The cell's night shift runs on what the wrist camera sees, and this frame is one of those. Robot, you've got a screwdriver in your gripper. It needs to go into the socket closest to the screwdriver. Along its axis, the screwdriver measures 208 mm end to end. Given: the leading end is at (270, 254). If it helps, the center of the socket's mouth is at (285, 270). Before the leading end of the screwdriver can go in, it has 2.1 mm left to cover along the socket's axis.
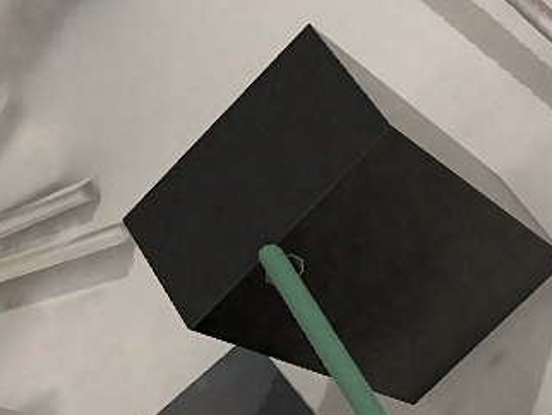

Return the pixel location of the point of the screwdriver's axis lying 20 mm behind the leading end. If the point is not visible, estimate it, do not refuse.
(309, 316)
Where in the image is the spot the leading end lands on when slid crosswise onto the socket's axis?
(290, 277)
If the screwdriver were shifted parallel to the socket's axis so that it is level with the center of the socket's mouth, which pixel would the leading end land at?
(265, 246)
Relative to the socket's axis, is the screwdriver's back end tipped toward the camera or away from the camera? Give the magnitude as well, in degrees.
toward, 11°
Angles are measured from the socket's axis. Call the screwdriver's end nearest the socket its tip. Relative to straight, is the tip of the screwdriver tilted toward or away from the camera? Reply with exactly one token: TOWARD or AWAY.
AWAY
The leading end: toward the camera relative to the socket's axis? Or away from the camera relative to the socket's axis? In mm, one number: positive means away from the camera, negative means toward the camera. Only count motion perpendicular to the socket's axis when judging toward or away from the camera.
-10
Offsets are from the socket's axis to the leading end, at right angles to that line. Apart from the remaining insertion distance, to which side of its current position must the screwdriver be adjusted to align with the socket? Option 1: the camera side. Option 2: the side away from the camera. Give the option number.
2
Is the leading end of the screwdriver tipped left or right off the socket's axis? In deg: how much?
right, 1°
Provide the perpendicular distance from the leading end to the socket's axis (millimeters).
10 mm
